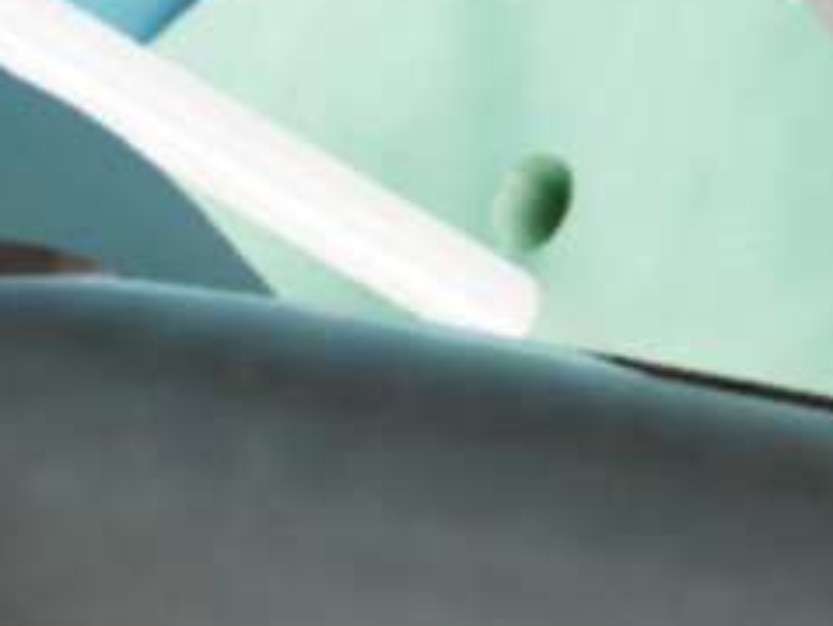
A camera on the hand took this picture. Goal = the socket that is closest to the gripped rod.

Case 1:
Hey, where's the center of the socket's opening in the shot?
(531, 203)
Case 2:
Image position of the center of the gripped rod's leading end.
(513, 317)
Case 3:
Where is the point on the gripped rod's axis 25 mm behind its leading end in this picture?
(111, 82)
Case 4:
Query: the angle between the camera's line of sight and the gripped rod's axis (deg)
56°
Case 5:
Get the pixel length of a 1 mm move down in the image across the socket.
20.4
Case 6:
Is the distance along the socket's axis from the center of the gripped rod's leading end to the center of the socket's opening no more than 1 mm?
yes
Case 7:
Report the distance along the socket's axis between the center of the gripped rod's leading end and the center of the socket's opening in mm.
0.3 mm
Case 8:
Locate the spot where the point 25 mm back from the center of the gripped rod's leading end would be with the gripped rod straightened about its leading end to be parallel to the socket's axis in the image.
(131, 124)
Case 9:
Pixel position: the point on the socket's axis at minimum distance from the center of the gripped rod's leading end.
(527, 201)
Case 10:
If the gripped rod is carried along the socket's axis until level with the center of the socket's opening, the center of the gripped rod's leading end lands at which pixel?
(517, 319)
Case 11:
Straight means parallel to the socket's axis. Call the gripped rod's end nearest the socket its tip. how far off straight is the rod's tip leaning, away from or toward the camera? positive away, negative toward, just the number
-7°
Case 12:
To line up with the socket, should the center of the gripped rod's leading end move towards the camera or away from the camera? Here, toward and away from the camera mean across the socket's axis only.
away
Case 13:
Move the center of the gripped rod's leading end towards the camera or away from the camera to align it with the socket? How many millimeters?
away, 3.0 mm
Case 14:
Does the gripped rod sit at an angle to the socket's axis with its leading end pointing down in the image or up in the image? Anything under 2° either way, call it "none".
down
